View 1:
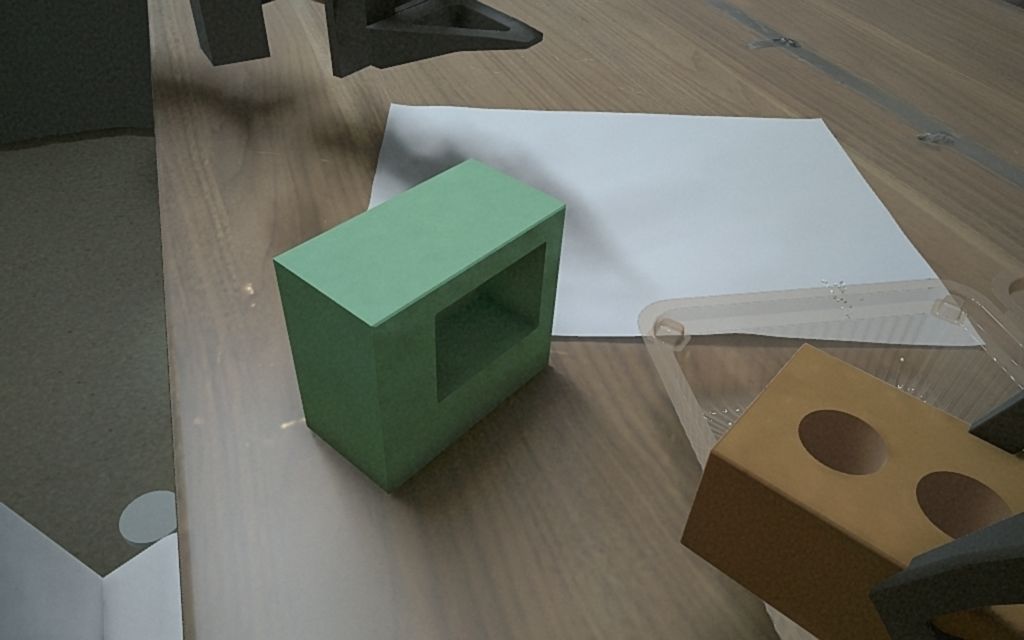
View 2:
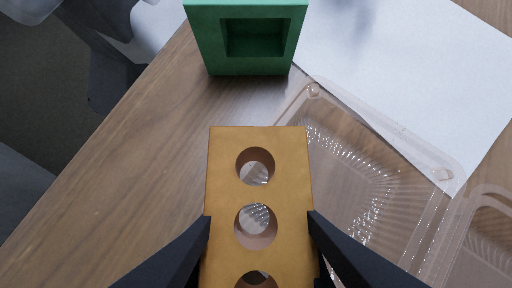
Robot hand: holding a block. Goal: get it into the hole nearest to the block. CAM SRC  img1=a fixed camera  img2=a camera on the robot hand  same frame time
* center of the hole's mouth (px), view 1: x=492, y=321
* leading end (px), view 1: x=742, y=440
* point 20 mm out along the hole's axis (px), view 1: x=537, y=349
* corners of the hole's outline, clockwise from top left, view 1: x=434, y=315, x=546, y=241, x=538, y=326, x=437, y=404
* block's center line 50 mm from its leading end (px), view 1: x=930, y=551
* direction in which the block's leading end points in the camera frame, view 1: [-0.75, -0.45, 0.48]
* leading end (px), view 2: x=256, y=136
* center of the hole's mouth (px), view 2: x=255, y=40
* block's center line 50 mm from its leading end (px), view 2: x=257, y=220
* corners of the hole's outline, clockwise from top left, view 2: x=219, y=18, x=291, y=18, x=283, y=57, x=226, y=57
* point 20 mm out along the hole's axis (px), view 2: x=255, y=59
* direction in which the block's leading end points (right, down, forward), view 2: [-0.01, -0.96, 0.29]
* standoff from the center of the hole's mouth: 91.1 mm
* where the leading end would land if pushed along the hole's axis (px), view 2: x=254, y=26
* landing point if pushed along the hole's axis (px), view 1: x=492, y=293
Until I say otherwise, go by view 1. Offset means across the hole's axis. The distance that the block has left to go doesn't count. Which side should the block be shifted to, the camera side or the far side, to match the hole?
The far side, 9.7 mm.
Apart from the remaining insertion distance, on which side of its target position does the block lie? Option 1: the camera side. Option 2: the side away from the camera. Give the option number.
1
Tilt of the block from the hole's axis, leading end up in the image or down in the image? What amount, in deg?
0 degrees
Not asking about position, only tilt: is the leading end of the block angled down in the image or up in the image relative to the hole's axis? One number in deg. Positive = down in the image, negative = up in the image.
0
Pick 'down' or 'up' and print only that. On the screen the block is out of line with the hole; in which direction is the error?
up
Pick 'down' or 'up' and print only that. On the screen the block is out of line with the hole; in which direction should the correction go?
down
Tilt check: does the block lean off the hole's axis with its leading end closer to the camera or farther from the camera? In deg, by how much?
farther, 1 degree
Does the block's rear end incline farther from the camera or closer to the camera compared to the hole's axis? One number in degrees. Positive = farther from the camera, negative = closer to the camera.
-1
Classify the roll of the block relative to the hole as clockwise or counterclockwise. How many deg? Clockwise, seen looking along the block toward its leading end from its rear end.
clockwise, 1 degree
